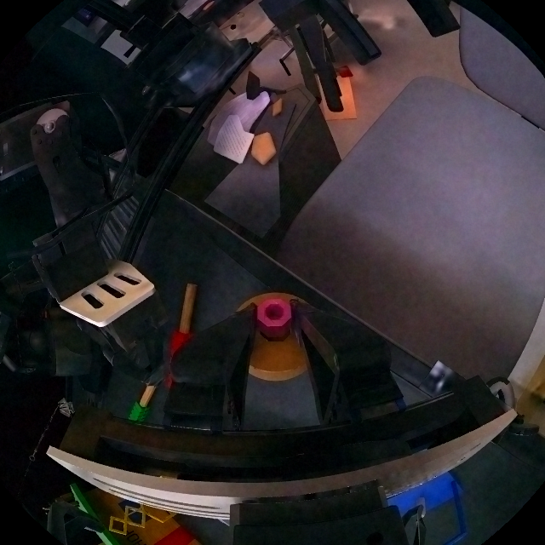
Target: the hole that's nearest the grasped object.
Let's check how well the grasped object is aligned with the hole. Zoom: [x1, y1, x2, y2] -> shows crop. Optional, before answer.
[240, 260, 340, 360]
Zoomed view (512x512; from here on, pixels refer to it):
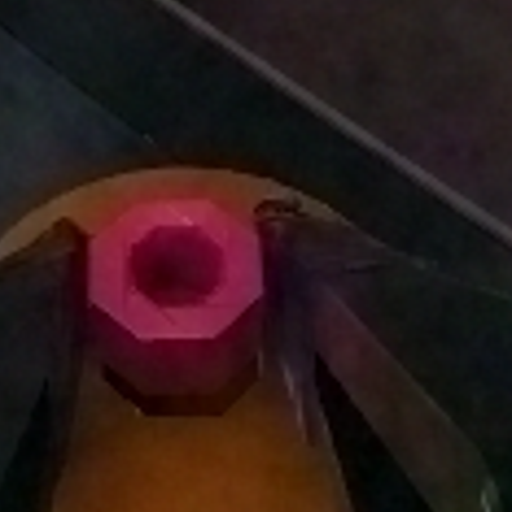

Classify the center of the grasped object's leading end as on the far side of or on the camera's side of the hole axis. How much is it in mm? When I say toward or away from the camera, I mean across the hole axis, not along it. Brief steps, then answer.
Leading end at [177, 326], hole at [182, 348]
Gap along the axis ≈ 8.2 mm
Pushed straight in, it lands at [178, 360]
Its miss has a component of 11.6 px towards the camera
Scale that way ≈ 6.46 px/mm
Offset = 11.6 / 6.46 = 1.8 mm
So: 1.8 mm to the camera's side

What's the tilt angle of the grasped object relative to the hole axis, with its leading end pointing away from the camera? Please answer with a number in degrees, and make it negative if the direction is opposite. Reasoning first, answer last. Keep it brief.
If it were straight, the grasped object would be seen about 33° from end-on
It's seen about 33° from end-on
Its back end leans 33 - 33 = 0°
So: 0

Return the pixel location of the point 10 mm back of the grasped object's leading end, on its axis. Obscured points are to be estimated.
[176, 281]

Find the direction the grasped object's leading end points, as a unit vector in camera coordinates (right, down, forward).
[0.02, 0.71, 0.70]

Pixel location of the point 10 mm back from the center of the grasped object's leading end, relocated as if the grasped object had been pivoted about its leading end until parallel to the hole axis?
[176, 280]

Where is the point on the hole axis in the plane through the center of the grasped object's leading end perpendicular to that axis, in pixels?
[181, 314]
